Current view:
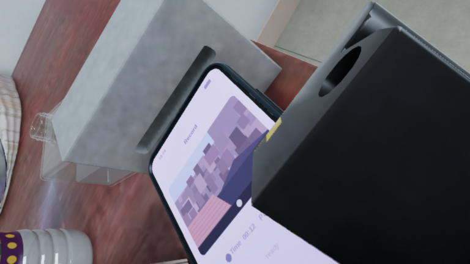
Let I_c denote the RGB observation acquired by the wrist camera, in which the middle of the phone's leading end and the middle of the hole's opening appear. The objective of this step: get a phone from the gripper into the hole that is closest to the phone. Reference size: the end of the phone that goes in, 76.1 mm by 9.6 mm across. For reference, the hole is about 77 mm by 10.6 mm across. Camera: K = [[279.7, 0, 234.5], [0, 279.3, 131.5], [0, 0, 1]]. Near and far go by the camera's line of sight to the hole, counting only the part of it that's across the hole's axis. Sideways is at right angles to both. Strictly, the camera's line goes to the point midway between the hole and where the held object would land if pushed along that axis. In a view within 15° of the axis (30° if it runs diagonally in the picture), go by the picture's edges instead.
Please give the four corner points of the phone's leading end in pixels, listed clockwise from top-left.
[207, 62], [219, 69], [161, 160], [147, 158]

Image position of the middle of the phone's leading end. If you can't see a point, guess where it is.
[182, 115]

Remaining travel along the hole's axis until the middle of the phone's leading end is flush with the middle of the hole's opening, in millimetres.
14.3 mm

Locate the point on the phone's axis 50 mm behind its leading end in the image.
[227, 178]

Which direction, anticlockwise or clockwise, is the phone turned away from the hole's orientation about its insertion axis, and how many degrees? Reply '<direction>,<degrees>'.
anticlockwise,5

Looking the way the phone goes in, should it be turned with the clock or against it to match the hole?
With it

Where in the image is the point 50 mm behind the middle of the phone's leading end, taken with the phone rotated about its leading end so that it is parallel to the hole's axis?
[230, 176]

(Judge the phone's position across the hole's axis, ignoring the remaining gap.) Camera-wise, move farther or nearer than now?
Farther

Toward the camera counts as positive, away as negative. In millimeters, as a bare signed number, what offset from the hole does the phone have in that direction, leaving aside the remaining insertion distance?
2.0

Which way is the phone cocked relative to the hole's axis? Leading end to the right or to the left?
Right

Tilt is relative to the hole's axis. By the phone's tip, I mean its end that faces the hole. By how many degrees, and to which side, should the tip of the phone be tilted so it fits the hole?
2° to the left

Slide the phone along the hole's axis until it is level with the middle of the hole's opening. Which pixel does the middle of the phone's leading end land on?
[171, 102]

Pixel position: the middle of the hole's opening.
[174, 103]
